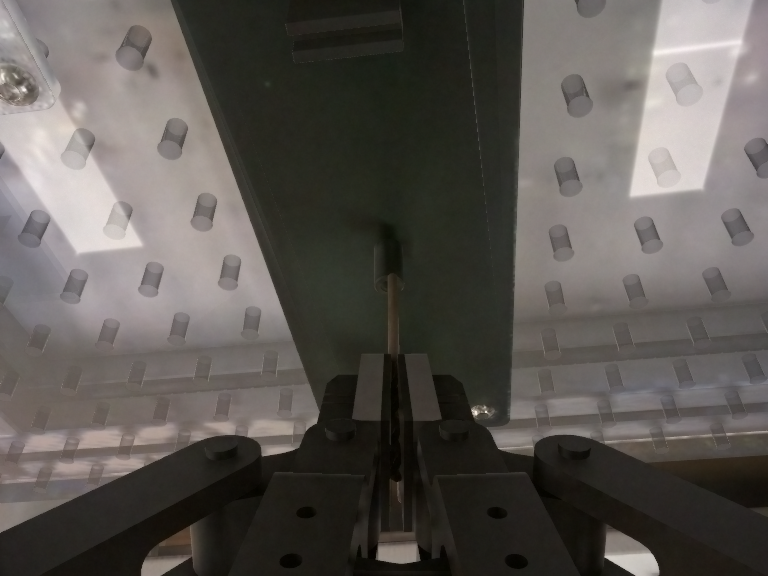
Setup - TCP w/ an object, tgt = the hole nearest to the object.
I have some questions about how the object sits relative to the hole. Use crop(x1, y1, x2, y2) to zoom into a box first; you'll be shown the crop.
crop(330, 220, 470, 360)
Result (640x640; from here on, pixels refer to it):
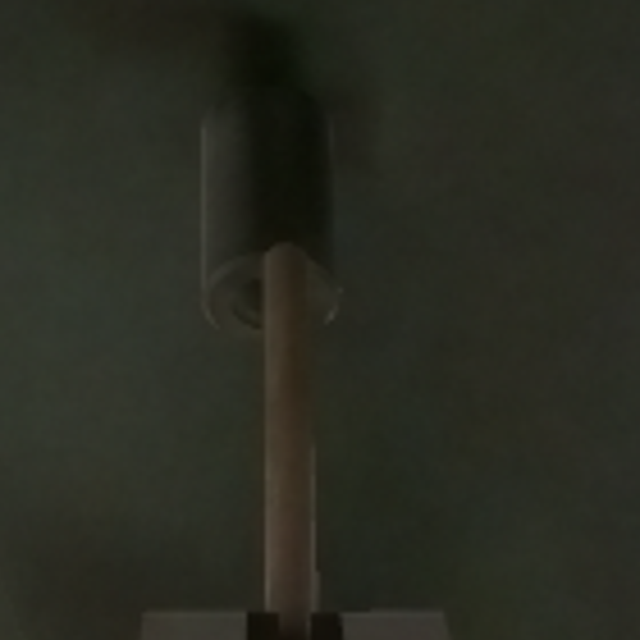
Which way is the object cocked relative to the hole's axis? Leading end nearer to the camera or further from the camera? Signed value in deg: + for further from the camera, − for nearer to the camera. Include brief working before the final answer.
If it were straight, the object would be seen about 47° from end-on
It's seen about 41° from end-on
Its tail end leans 47 - 41 = 6° nearer to the camera, so its leading end points further from the camera
Answer: 6
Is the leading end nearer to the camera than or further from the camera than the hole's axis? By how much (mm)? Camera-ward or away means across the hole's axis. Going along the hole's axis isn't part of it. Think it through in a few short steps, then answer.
Leading end at (286, 258), hole at (270, 303)
Gap along the axis ≈ 1.5 mm
Pushed straight in, it lands at (285, 237)
Its miss has a component of 65.6 px nearer to the camera
Scale that way ≈ 11.82 px/mm
Offset = 65.6 / 11.82 = 5.5 mm
Answer: 5.5 mm nearer
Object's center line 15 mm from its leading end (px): (289, 444)
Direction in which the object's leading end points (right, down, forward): [0.00, -0.66, 0.75]
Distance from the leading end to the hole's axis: 5.6 mm
